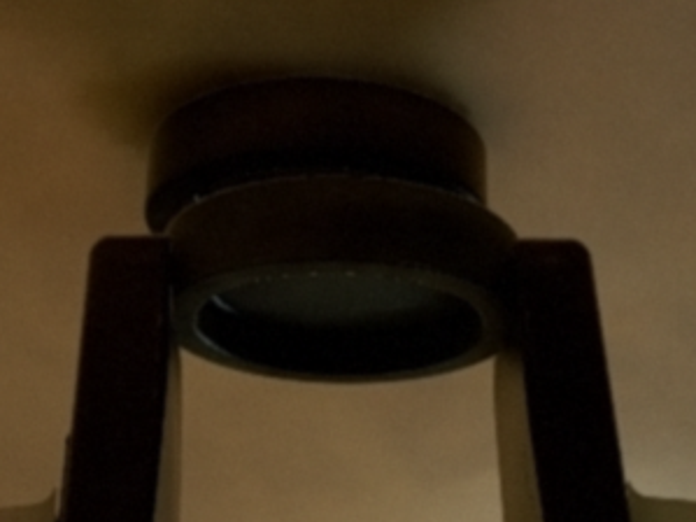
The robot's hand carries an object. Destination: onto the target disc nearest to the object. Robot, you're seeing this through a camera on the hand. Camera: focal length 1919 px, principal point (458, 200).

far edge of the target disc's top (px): (316, 291)
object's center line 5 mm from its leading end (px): (341, 301)

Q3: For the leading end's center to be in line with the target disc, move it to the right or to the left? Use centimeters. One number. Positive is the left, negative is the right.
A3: +0.23

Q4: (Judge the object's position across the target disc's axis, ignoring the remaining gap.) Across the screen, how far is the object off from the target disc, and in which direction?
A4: 2.3 mm to the right
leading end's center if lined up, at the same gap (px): (315, 275)
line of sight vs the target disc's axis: 66.2°
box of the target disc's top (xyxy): [143, 151, 486, 290]
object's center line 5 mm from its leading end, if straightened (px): (341, 301)
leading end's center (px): (342, 247)
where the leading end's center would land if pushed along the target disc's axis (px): (343, 198)

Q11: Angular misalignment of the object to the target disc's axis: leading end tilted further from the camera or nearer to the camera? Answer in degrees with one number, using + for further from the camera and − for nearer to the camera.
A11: -0.8

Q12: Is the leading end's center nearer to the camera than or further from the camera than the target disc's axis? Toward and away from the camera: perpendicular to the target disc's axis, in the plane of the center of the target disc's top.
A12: nearer

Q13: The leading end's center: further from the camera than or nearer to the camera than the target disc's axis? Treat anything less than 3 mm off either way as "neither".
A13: nearer
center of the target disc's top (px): (316, 226)
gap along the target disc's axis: 0.48 cm
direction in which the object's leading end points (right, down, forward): [0.00, -0.91, 0.41]
